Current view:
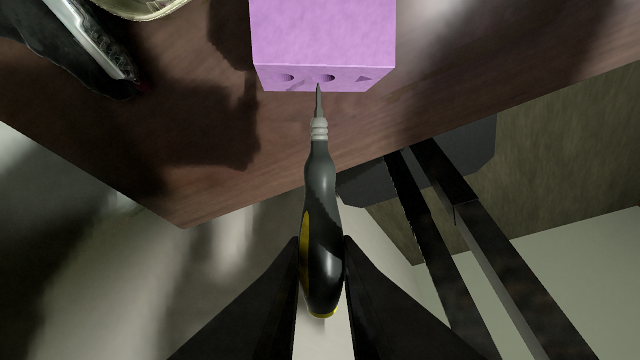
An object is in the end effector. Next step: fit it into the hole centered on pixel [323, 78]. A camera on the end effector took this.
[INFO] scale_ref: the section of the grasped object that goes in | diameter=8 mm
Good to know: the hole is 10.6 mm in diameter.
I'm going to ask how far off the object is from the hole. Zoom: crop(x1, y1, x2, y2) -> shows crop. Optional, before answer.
crop(250, 40, 360, 150)
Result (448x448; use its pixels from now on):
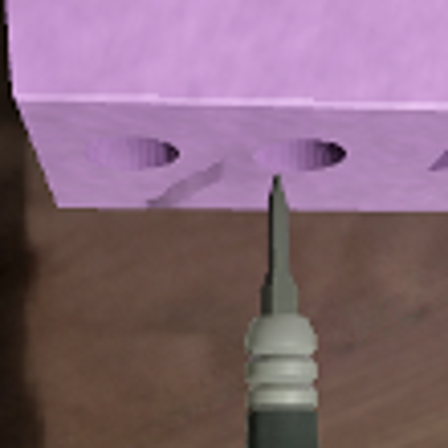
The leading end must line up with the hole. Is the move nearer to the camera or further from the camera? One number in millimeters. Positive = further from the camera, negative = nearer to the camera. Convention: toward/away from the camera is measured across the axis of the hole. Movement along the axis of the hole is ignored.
+7.1
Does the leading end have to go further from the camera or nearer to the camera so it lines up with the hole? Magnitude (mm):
further, 7.1 mm
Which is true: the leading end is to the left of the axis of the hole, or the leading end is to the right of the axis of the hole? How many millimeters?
left, 2.6 mm
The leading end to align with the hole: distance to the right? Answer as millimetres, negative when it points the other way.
+2.6
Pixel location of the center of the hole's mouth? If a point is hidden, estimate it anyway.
(300,156)
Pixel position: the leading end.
(277,174)
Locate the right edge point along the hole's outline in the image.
(346,154)
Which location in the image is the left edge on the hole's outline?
(253,158)
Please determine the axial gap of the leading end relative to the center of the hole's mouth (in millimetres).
4.1 mm
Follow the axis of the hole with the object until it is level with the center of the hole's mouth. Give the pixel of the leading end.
(275,134)
